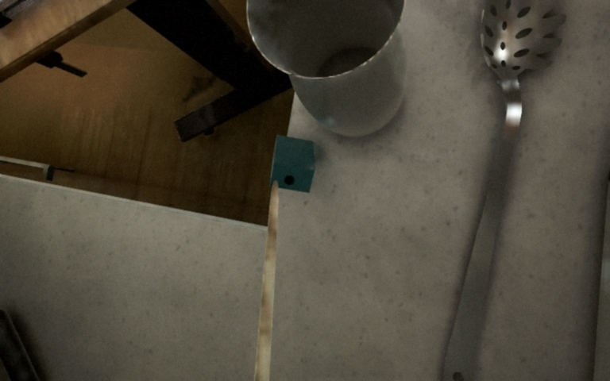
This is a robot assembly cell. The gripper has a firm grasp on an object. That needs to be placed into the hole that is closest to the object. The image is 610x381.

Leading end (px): (275, 181)
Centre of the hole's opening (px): (289, 180)
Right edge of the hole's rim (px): (294, 180)
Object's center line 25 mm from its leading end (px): (274, 201)
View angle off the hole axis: 31 degrees
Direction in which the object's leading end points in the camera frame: [-0.02, -0.54, 0.84]
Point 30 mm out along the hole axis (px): (288, 203)
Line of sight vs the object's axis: 31 degrees
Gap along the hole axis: 7.2 mm
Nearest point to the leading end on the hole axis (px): (289, 185)
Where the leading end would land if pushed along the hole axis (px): (276, 176)
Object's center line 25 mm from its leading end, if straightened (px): (273, 201)

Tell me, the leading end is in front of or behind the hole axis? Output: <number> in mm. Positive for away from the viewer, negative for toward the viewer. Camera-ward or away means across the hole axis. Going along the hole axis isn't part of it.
-2.5

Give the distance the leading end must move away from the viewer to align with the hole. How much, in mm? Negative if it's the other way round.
2.5
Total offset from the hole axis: 10.1 mm
